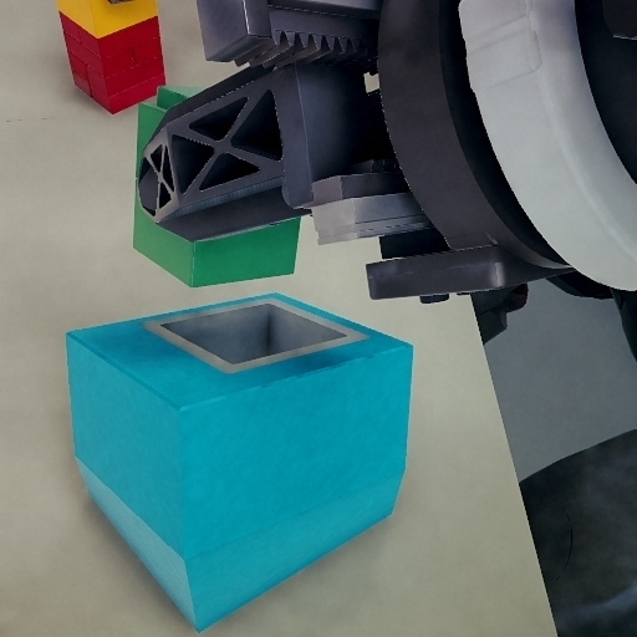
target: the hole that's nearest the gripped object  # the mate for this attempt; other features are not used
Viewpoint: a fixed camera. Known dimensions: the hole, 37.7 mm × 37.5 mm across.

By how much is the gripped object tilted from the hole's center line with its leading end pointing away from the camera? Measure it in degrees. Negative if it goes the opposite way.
5
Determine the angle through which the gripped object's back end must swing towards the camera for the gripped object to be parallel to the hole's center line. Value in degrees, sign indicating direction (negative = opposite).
-5
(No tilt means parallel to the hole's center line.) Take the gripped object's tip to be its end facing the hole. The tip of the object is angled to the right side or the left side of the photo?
It is angled to the left side.
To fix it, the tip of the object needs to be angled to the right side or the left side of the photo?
It needs to be angled to the right side.
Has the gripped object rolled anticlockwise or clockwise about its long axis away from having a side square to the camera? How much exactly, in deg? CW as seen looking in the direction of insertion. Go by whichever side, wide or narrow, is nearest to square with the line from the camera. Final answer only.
anticlockwise, 33°
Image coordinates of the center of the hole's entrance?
[252, 330]
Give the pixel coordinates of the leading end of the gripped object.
[212, 260]
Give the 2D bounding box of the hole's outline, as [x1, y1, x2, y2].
[158, 303, 349, 364]
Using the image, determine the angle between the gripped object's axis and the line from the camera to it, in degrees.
71°
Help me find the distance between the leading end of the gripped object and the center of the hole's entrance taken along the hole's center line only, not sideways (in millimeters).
19.1 mm
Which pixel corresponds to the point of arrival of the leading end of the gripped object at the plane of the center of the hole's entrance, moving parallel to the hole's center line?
[213, 328]
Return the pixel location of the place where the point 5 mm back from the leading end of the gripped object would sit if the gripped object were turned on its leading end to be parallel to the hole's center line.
[212, 242]
